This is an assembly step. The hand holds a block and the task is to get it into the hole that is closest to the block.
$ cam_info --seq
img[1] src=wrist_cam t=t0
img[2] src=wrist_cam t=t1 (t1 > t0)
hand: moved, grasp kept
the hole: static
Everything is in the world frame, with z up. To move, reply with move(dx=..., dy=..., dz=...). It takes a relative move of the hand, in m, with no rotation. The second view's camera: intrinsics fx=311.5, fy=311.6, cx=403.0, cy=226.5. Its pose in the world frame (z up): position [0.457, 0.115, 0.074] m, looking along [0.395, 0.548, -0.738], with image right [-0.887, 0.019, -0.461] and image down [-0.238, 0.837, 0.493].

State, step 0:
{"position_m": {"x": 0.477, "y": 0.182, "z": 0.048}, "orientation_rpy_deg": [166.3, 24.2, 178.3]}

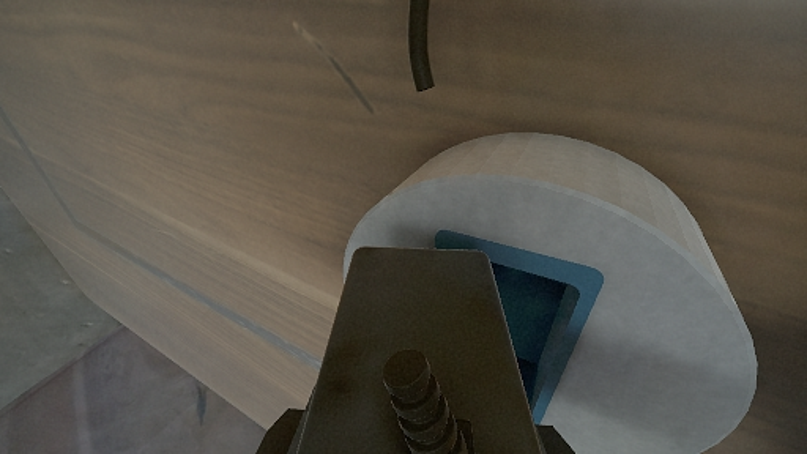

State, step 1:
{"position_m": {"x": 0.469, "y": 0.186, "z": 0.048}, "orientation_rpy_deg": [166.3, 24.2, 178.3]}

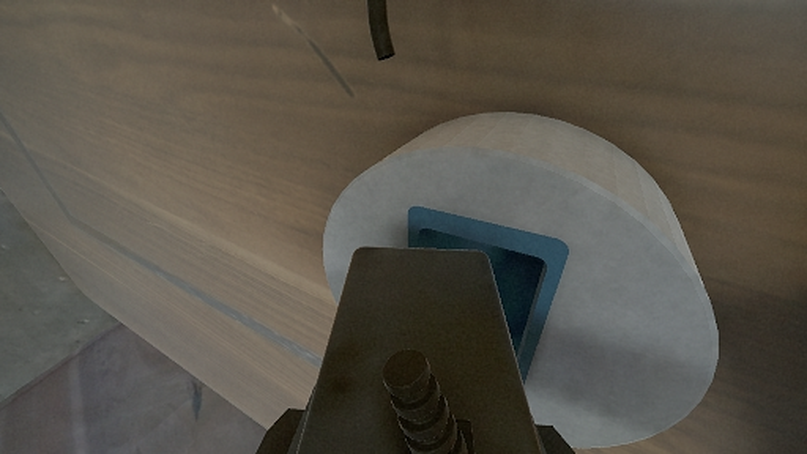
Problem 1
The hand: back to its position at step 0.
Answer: move(dx=0.008, dy=-0.004, dz=0.000)

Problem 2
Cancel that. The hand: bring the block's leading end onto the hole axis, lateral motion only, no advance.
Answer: move(dx=-0.011, dy=0.003, dz=0.000)

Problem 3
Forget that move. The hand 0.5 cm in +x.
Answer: move(dx=0.005, dy=0.000, dz=0.000)
